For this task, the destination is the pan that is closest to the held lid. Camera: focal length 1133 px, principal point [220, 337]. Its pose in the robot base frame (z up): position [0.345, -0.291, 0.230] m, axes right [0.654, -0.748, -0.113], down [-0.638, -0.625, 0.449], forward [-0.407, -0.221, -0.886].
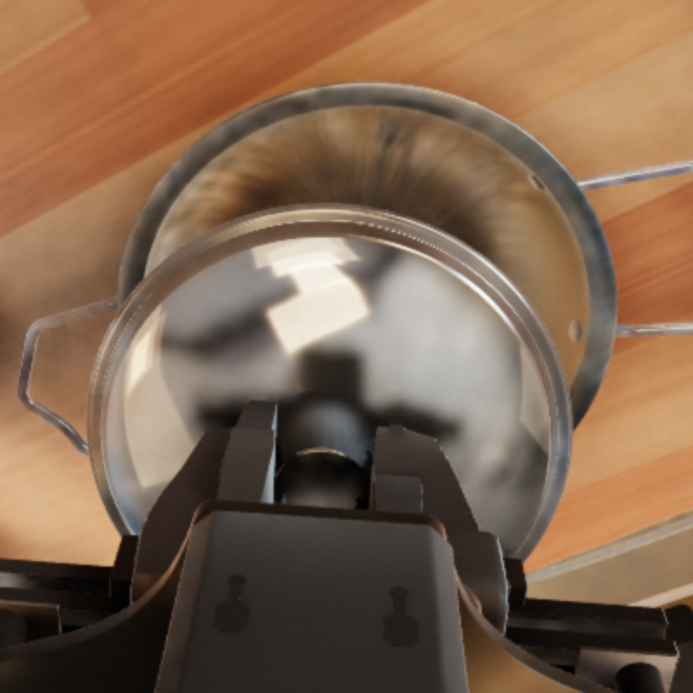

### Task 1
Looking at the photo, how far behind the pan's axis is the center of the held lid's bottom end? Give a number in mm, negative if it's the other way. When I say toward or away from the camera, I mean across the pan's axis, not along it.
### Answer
15.0
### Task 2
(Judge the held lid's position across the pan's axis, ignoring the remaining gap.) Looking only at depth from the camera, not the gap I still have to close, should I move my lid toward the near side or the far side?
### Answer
Toward the near side.
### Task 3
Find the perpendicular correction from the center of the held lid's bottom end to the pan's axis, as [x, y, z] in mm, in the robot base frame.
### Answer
[15.3, 5.5, 0.0]
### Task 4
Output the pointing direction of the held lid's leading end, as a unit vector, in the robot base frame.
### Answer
[-0.10, -0.08, -0.99]
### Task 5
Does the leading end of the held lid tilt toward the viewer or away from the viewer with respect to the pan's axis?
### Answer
away
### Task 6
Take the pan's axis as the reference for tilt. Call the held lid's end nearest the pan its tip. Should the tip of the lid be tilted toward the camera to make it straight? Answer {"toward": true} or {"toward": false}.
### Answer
{"toward": true}
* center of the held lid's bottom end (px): [323, 437]
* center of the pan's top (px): [360, 328]
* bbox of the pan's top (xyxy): [116, 81, 617, 531]
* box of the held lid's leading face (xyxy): [88, 203, 571, 642]
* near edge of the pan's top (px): [370, 80]
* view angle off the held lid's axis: 24°
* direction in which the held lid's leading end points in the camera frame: [0.11, -0.33, 0.94]
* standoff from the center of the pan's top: 16.6 mm
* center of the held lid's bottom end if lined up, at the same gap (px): [359, 368]
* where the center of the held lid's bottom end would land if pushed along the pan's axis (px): [326, 394]
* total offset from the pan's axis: 16.2 mm
